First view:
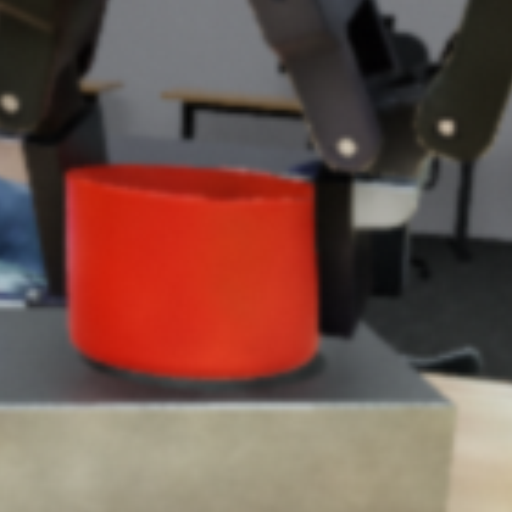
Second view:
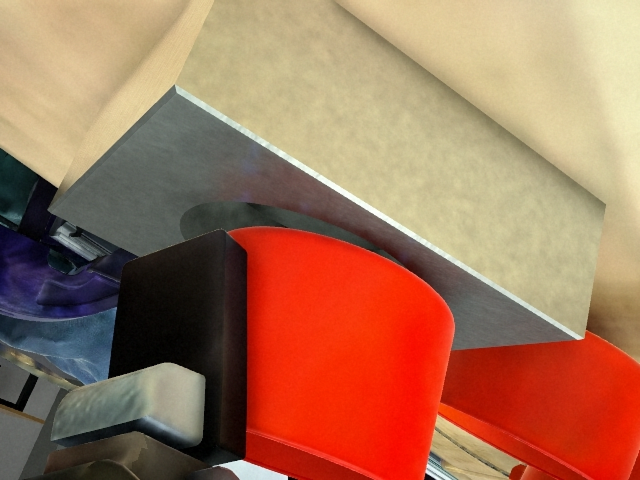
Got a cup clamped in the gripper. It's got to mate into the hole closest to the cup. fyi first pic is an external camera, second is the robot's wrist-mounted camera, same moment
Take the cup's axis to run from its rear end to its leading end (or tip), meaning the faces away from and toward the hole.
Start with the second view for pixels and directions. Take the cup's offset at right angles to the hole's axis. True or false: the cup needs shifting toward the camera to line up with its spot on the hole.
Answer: False
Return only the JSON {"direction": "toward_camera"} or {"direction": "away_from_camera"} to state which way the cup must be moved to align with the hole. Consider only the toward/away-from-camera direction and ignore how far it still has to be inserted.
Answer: {"direction": "away_from_camera"}
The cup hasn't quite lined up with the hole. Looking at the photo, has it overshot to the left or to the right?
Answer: It has overshot to the right.
